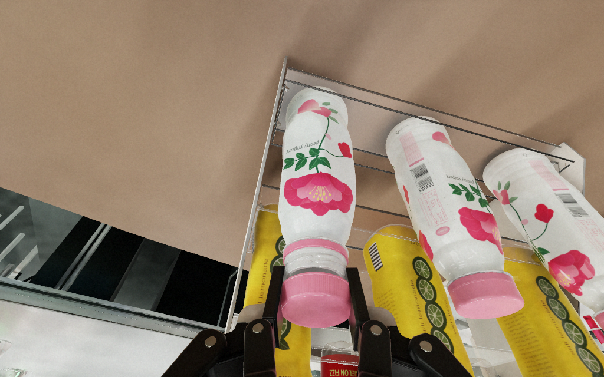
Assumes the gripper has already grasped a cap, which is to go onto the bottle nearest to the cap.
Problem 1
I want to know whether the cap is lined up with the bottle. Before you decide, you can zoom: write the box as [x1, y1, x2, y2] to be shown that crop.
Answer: [260, 230, 380, 350]
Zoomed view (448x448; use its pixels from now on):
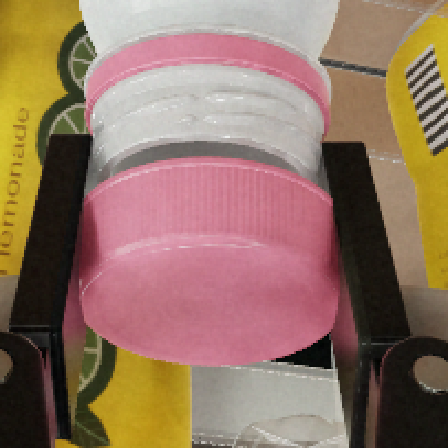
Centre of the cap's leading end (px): (208, 232)
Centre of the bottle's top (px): (206, 188)
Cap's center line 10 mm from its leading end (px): (209, 297)
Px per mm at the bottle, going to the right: 6.4
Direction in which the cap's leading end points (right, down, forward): [0.03, -0.63, 0.77]
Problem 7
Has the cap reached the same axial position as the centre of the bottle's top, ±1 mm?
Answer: No
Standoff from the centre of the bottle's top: 7.0 mm
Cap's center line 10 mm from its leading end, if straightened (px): (208, 300)
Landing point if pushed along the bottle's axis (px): (208, 188)
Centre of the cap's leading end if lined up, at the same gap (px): (205, 232)
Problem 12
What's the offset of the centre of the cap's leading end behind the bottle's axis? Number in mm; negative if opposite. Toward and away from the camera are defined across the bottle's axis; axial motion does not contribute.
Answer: -0.1
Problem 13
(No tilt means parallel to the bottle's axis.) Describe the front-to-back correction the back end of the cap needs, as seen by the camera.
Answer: Leaning away from the camera
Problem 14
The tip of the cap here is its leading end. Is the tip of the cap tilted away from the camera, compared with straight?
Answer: Yes
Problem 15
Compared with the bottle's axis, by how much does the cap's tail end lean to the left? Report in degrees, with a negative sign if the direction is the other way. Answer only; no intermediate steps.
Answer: -1
